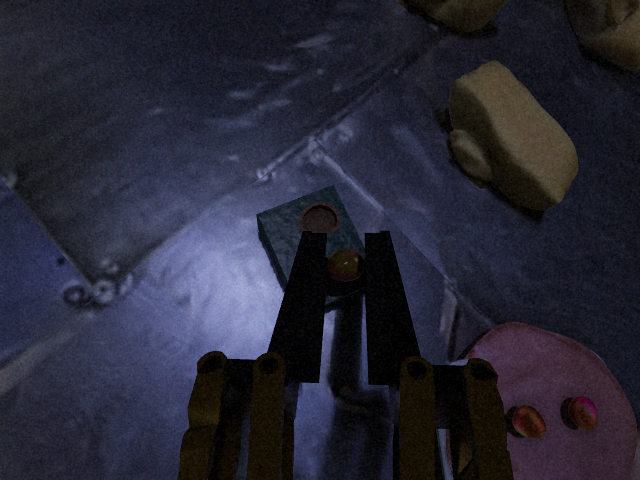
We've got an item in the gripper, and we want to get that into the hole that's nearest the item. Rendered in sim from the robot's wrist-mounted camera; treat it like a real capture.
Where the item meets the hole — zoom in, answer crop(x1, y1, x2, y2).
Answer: crop(290, 220, 390, 320)
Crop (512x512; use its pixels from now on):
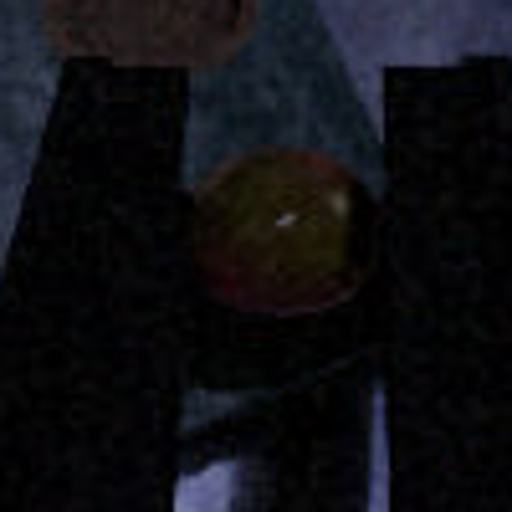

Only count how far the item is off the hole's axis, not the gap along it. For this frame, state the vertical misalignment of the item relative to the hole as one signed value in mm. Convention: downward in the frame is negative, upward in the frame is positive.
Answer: -4.4 mm

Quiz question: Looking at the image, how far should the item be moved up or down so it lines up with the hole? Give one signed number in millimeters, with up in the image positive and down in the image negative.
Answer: +4.4 mm

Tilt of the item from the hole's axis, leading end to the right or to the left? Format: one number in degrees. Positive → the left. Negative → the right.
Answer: 2

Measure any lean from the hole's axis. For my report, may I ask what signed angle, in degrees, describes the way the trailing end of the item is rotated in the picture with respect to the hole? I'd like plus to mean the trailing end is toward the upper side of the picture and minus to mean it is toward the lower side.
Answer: +6°

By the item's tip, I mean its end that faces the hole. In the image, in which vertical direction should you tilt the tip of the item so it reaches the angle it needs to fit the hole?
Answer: Up
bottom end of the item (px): [279, 242]
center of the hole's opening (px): [270, 248]
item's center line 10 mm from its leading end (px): [304, 212]
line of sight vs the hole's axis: 16 degrees
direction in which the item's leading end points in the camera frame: [-0.18, 0.36, 0.91]
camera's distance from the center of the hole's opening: 21.0 cm
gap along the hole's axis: 25.6 mm
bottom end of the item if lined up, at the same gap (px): [320, 201]
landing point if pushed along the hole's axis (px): [233, 285]
